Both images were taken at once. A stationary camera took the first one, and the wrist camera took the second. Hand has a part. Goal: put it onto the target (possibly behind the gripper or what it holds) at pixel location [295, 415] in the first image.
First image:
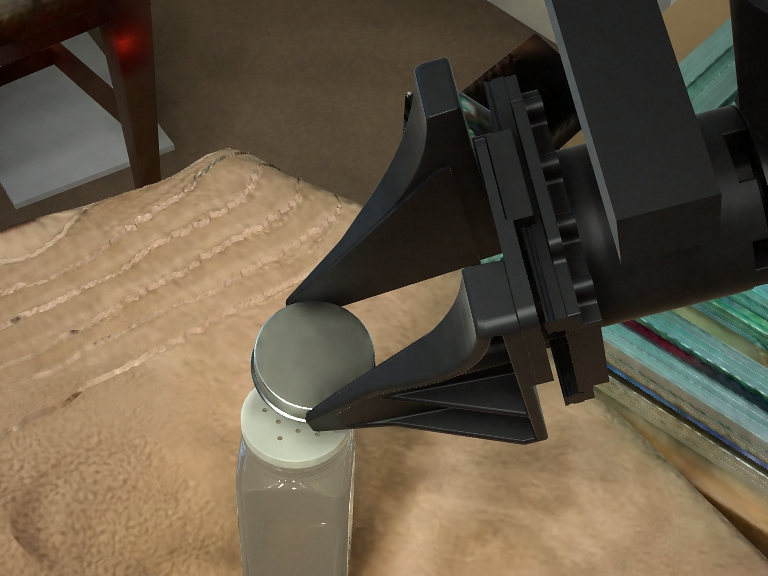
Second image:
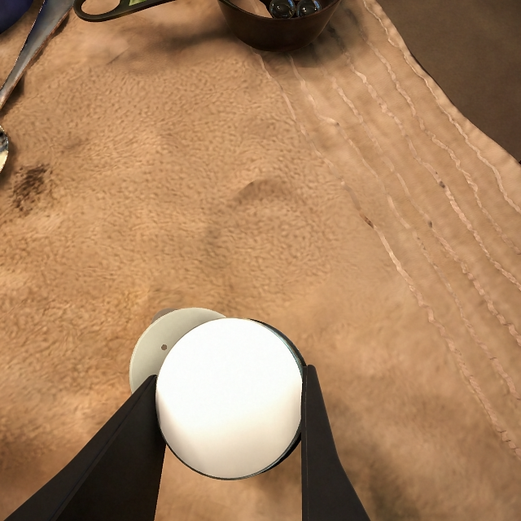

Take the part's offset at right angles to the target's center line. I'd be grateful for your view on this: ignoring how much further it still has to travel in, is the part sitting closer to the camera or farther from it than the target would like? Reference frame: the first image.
farther
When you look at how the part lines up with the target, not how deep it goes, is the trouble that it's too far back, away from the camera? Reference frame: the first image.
Yes
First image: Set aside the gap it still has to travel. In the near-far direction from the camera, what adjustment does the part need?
Move it nearer the camera.
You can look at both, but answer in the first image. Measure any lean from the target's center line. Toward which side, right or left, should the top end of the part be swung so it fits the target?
left
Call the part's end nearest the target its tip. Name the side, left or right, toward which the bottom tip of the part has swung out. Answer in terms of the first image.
left
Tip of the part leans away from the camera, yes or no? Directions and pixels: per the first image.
Yes
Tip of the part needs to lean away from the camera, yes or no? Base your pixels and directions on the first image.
No
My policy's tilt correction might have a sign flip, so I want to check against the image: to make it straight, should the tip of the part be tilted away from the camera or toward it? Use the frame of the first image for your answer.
The tip should be tilted toward the camera.
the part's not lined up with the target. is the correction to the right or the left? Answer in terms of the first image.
to the left
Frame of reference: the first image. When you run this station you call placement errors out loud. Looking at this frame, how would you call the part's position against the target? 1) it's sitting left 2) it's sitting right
2
